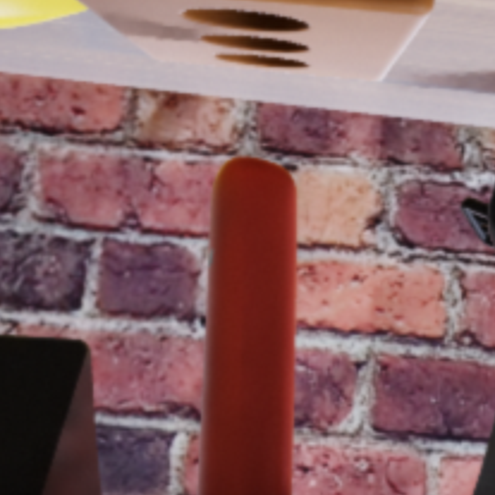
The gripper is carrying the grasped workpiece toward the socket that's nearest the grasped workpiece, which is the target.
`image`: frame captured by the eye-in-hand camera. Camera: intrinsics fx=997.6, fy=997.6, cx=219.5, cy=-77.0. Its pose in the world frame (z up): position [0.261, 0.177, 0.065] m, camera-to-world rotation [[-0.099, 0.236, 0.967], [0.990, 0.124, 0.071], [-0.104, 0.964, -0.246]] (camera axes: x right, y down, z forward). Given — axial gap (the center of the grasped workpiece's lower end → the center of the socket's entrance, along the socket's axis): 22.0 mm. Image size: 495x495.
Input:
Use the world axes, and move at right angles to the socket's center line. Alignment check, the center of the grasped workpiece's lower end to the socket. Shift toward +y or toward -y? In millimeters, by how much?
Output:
-y, 2.2 mm

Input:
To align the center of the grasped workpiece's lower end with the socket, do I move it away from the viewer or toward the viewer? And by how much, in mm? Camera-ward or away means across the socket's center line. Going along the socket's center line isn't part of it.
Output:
Hard to tell from this view: somewhere between 10.0 mm toward and 4.0 mm away. A closer look or another angle would help.

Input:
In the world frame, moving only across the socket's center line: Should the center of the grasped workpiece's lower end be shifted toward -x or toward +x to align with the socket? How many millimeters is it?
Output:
Hard to tell from this view: somewhere between 5.0 mm -x and 6.0 mm +x. I'd look again from closer, or from another side.

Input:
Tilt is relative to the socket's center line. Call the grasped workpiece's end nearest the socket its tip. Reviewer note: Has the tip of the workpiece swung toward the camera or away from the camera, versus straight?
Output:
The tip has swung 29° away from the camera.

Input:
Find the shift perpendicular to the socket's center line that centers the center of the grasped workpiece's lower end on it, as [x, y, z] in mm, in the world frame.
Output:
[0.3, -2.2, 0.0]

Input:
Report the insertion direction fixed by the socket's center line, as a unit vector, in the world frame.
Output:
[0.00, 0.00, -1.00]

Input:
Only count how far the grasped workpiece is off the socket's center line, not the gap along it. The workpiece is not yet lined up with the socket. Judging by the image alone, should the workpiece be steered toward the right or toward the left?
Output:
Toward the left

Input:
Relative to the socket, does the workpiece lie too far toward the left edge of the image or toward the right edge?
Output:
It lies too far toward the right edge.

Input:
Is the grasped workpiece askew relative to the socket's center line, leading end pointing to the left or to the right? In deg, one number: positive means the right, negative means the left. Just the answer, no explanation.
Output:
1

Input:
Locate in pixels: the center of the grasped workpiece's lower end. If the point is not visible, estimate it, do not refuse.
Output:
(254, 166)

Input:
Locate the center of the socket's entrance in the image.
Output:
(254, 43)

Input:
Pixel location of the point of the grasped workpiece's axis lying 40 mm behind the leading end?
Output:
(227, 400)

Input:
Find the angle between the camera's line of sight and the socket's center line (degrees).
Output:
82°

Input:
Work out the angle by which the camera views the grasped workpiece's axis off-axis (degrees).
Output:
60°

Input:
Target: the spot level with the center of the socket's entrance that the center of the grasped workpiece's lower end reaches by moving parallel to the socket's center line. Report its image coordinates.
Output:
(266, 44)

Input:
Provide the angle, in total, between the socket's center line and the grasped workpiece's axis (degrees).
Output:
29°
